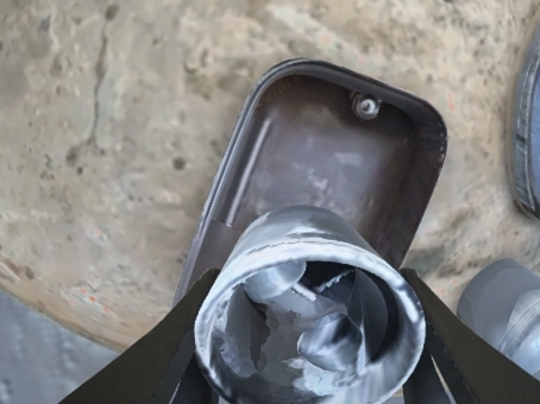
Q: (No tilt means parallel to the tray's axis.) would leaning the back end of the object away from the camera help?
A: yes
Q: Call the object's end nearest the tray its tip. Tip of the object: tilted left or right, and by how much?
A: Right by 5°
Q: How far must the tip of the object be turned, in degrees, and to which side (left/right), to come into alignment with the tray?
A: 5 degrees, left
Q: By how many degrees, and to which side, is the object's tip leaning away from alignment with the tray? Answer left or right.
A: 5 degrees, right
